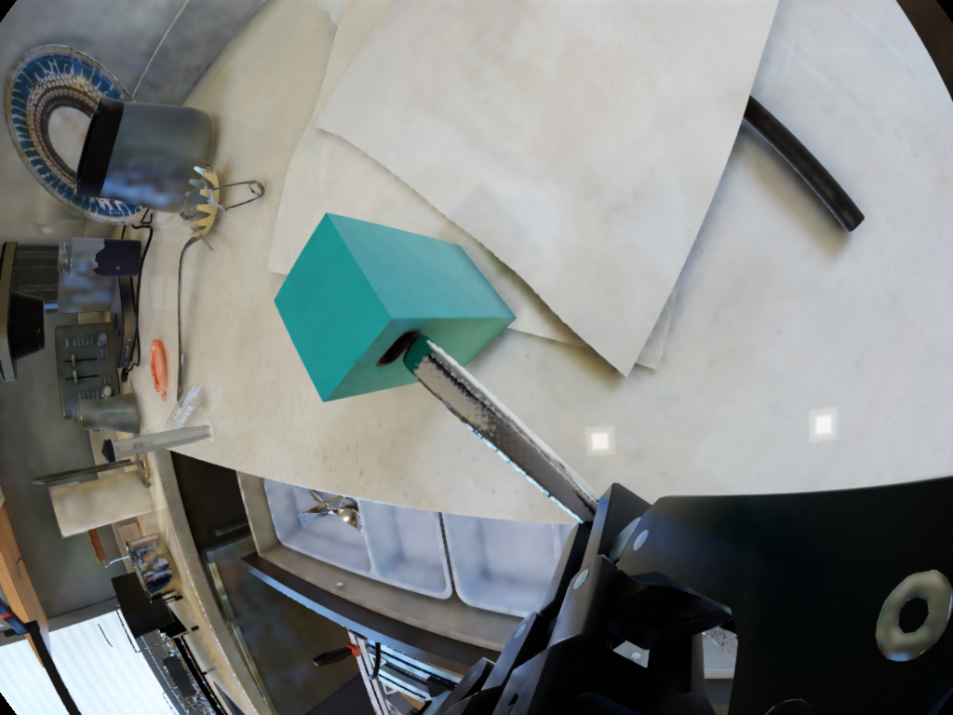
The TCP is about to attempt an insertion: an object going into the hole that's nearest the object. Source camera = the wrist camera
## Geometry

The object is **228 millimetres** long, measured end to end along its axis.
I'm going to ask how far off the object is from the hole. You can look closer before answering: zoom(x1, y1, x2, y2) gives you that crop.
zoom(340, 270, 530, 460)
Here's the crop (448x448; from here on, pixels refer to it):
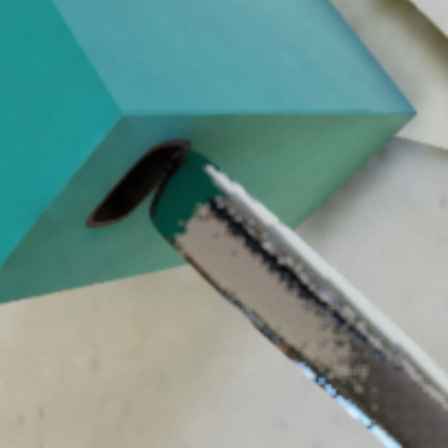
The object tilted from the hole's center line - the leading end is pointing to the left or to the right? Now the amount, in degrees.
11 deg left
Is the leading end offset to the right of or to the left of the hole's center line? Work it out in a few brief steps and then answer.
Leading end at [165, 179], hole at [137, 184]
Gap along the axis ≈ 2.0 mm
Pushed straight in, it lands at [159, 170]
Its miss has a component of 26.3 px to the right
Scale that way ≈ 6.31 px/mm
Offset = 26.3 / 6.31 = 4.2 mm
=> Right
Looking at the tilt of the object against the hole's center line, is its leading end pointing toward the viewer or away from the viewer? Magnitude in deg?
16 deg away
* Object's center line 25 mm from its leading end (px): [268, 275]
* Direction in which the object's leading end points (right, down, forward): [-0.67, -0.56, 0.48]
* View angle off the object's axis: 53 deg
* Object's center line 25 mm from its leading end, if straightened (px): [251, 309]
